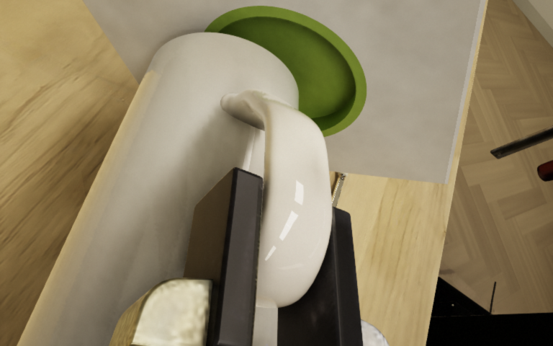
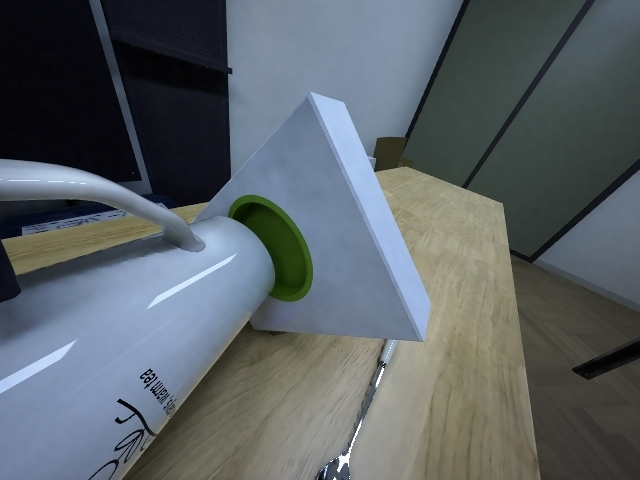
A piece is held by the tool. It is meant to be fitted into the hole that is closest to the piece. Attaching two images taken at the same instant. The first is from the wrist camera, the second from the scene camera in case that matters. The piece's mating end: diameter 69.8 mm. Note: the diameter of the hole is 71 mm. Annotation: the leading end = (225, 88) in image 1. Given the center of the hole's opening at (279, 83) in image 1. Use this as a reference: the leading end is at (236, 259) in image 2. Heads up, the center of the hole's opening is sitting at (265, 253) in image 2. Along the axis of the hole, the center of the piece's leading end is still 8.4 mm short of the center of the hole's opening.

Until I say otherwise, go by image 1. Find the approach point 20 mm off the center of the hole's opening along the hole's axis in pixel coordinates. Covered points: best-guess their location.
(266, 115)
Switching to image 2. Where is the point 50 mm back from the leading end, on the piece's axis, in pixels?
(166, 308)
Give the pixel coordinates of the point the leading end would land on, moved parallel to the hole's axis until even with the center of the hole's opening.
(246, 254)
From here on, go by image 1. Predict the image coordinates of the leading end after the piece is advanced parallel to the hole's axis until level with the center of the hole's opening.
(232, 75)
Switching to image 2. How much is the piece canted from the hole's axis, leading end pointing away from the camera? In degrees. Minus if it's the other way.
8
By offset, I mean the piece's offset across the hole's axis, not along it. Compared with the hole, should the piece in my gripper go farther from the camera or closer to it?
It should go closer to the camera.
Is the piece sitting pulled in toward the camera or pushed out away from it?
Pushed out away from the camera, 22.8 mm.
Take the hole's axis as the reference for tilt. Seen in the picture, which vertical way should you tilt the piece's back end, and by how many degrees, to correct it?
Up, 5°
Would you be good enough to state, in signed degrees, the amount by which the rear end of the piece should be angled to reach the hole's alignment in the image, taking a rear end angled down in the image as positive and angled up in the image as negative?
-5°
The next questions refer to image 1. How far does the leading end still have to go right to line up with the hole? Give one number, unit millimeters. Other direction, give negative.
21.6
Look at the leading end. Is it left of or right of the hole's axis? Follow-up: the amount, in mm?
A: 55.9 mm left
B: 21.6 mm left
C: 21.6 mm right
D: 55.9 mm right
B
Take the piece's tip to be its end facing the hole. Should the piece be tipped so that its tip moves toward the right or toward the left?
Its tip should move toward the right.
